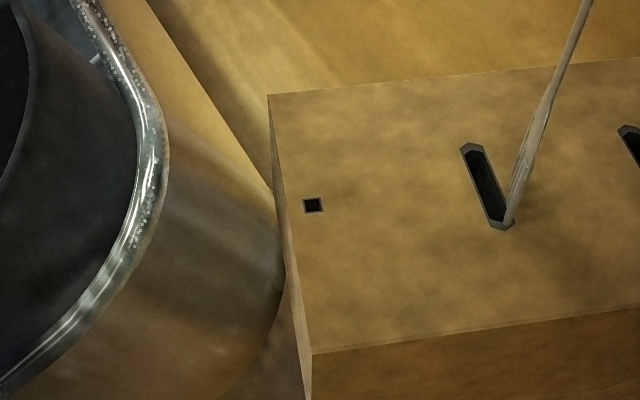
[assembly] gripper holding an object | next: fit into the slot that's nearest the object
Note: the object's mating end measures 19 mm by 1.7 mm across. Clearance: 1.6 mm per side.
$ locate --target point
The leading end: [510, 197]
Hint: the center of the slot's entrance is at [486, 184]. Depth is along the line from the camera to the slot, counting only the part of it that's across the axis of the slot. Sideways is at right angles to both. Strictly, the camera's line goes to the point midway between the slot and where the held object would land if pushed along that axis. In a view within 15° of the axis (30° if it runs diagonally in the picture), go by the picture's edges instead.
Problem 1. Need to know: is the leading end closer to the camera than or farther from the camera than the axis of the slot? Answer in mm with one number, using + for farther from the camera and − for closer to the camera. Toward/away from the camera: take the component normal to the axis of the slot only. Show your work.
Leading end at [510, 197], slot at [486, 184]
Gap along the axis ≈ 1.2 mm
Pushed straight in, it lands at [509, 200]
Its miss has a component of 8.1 px closer to the camera
Scale that way ≈ 3.25 px/mm
Offset = 8.1 / 3.25 = 2.5 mm
Answer: -2.5
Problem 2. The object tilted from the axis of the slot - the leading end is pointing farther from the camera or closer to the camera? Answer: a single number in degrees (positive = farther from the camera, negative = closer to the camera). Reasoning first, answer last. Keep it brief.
Leading end at [510, 197]
30 mm back along its center line: [549, 100]
If it were straight, that would be at [547, 99]
The difference has a component of 0.2 px closer to the camera
At about 3.44 px/mm, that's 0.2 / 3.44 = 0.1 mm
Its back end leans asin(0.1 / 30) = 0° that way
Answer: 0
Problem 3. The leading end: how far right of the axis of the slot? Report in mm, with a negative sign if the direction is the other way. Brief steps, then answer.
Leading end at [510, 197], slot at [486, 184]
Gap along the axis ≈ 1.2 mm
Pushed straight in, it lands at [509, 200]
Its miss has a component of 27.2 px right
Scale that way ≈ 4.46 px/mm
Offset = 27.2 / 4.46 = 6.1 mm
Answer: 6.1
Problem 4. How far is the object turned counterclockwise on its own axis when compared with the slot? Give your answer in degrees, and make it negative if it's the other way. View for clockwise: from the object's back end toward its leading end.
-27
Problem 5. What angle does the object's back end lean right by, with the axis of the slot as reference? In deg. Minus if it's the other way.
1
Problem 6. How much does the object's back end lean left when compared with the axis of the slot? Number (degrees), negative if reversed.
-1
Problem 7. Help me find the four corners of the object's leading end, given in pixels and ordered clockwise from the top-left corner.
[512, 168], [518, 170], [509, 227], [501, 225]
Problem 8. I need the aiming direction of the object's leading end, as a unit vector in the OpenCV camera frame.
[-0.03, 0.62, 0.79]
